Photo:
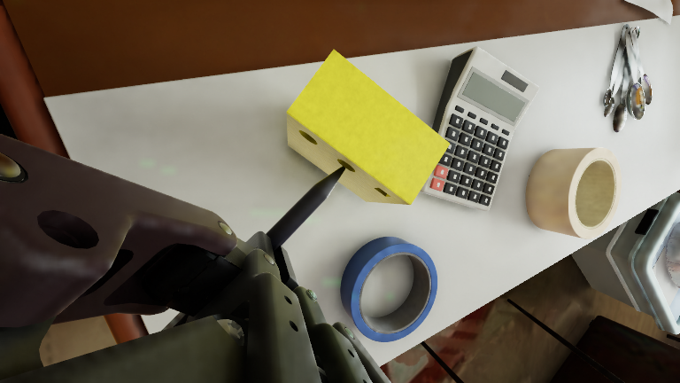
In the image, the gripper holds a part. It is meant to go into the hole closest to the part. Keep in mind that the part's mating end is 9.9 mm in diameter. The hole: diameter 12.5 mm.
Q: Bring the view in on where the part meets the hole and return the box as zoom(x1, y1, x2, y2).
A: zoom(270, 140, 370, 240)
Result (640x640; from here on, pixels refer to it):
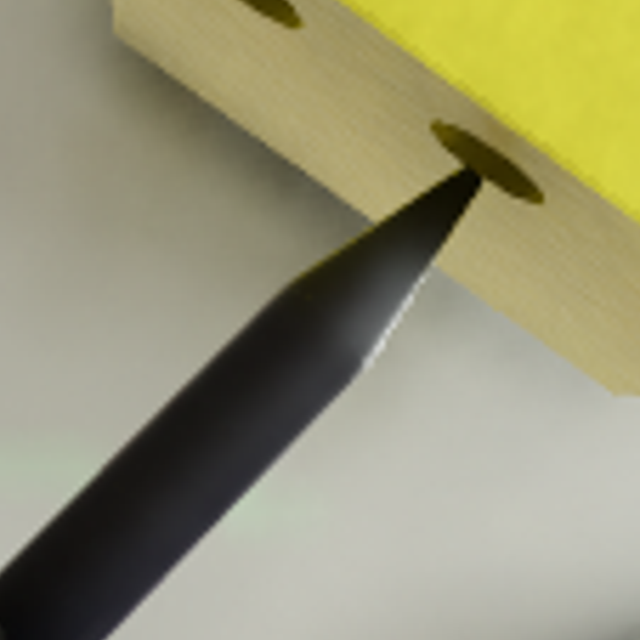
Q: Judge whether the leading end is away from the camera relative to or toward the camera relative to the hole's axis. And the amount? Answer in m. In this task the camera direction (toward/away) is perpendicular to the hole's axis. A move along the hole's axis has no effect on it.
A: Hard to tell from this view: somewhere between 0.0100 m toward and 0.0000 m. I'd look again from closer, or from another side.
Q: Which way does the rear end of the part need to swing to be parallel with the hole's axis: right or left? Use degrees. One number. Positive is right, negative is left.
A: 9
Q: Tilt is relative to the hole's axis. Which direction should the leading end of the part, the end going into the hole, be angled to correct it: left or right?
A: left
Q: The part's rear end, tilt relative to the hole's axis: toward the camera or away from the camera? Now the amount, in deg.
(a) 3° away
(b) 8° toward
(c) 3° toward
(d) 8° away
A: b
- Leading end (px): (472, 175)
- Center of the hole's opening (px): (487, 163)
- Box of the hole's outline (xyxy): [428, 120, 545, 205]
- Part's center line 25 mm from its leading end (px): (275, 377)
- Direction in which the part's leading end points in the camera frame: [0.66, -0.70, 0.27]
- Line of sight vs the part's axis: 70°
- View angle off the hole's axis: 77°
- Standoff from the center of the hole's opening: 0.0023 m
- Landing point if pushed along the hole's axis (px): (487, 154)
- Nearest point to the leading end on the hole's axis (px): (472, 184)
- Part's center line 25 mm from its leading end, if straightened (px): (308, 410)
